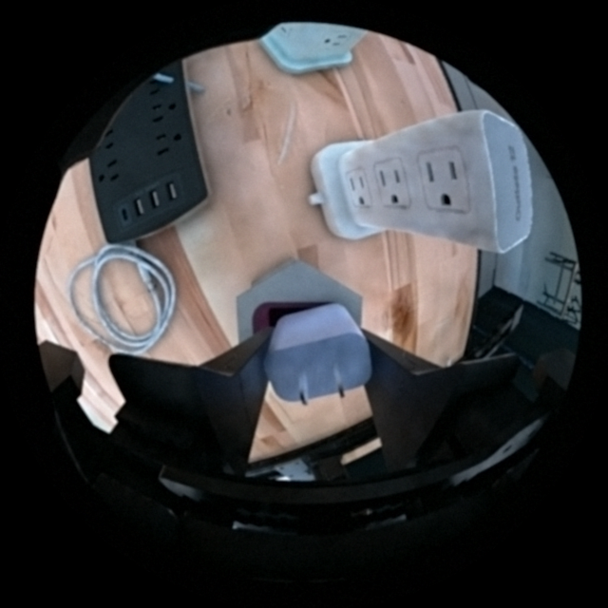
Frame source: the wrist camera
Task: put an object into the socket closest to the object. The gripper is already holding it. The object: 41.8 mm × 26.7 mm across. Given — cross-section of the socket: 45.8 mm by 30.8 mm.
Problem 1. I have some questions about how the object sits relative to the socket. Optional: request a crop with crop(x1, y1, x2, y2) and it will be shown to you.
crop(220, 190, 440, 410)
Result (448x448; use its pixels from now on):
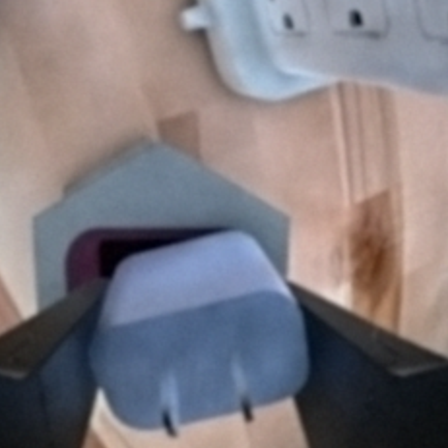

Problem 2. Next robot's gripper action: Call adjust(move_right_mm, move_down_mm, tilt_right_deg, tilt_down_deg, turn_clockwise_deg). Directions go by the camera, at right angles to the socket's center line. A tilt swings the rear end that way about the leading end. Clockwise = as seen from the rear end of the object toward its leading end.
adjust(-8.8, 1.9, 0, -7, 15)

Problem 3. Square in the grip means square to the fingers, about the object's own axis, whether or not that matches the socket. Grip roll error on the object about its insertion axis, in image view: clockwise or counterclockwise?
counterclockwise

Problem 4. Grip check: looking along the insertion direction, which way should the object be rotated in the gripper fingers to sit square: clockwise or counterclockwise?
Clockwise
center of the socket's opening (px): (160, 291)
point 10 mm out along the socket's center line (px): (160, 301)
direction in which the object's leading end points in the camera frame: [0.00, -0.25, 0.97]
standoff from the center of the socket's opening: 2.1 mm
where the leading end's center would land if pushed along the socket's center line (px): (191, 285)
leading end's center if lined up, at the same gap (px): (160, 293)
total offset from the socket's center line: 9.0 mm
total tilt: 7°
